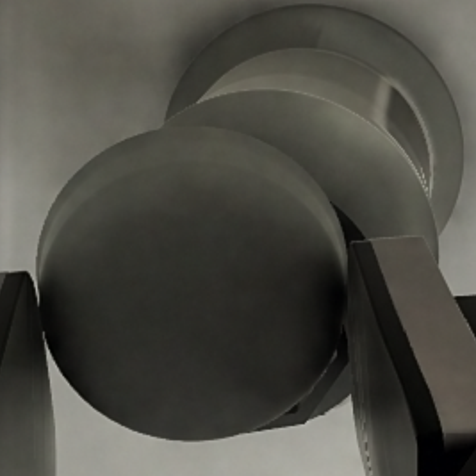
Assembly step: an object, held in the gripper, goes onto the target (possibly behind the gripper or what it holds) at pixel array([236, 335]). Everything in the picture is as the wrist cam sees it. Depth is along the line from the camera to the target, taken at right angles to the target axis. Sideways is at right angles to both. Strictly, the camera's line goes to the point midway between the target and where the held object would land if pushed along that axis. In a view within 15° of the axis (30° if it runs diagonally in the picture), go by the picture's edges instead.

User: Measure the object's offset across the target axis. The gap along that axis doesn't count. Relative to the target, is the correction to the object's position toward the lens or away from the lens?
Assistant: Away from the lens
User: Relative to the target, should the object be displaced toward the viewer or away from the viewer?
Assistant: Away from the viewer
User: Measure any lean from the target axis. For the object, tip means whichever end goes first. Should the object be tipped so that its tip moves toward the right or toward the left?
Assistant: Its tip should move toward the right.
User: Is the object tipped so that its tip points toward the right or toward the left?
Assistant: Its tip points toward the left.
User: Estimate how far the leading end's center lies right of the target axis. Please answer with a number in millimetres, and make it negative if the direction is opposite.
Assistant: -6
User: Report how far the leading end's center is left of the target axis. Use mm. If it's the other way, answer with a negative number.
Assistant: 6
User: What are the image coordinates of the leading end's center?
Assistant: (192, 275)
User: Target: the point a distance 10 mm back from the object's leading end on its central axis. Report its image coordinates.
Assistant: (193, 322)
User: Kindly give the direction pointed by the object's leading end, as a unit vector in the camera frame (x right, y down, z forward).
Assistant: [-0.03, -0.47, 0.88]
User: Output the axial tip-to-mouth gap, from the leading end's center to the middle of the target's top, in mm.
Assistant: 6 mm
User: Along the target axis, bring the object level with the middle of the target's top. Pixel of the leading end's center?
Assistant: (204, 253)
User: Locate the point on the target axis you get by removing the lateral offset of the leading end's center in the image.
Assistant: (225, 359)
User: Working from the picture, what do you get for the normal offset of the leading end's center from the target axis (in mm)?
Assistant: 9 mm
